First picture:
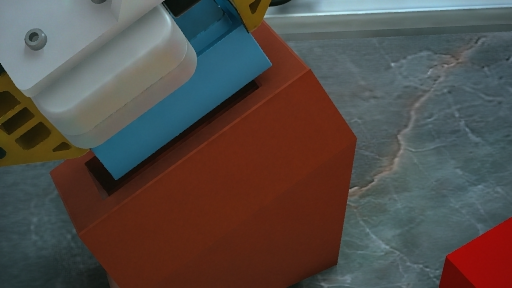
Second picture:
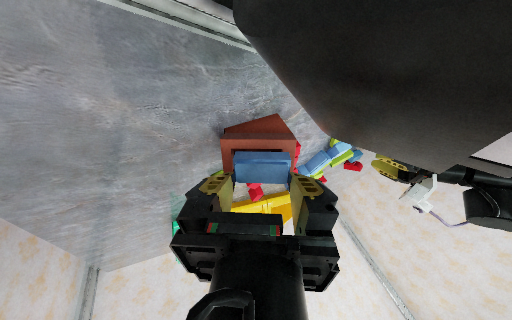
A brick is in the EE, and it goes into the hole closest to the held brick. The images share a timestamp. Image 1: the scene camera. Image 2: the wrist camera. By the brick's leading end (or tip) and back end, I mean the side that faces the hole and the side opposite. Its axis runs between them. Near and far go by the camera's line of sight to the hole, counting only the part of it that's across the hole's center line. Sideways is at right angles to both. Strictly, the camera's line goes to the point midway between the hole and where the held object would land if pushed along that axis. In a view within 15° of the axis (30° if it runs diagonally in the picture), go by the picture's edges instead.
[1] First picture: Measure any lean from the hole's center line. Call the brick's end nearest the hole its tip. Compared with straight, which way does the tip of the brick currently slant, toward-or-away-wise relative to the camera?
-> Away from the camera

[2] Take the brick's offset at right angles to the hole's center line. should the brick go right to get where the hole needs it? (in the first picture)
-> no

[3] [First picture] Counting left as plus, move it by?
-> 7 mm
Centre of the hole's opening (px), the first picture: (171,125)
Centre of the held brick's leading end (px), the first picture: (180,103)
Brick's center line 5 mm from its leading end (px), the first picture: (172,93)
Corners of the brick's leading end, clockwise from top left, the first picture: (92,139), (241,29), (272,65), (116,180)
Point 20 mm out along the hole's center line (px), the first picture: (138,81)
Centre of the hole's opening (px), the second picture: (256,160)
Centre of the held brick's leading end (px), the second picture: (262,163)
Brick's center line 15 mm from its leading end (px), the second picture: (261,169)
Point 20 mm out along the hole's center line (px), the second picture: (255,168)
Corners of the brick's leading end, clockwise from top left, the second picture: (235,151), (289,152), (286,173), (237,172)
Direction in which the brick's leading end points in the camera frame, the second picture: [0.06, -0.50, 0.87]
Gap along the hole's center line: 5 mm
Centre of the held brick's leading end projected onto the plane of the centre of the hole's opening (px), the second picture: (262,161)
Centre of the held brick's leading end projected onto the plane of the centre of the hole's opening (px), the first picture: (188,114)
